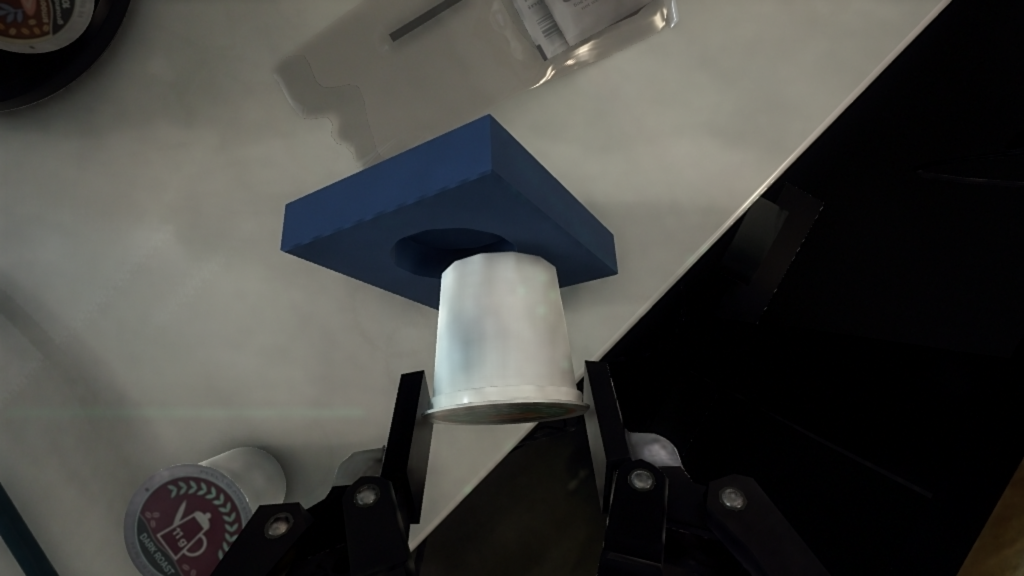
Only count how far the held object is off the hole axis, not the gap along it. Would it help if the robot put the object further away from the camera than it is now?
No
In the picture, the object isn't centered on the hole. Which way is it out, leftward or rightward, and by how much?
Rightward, 14 mm
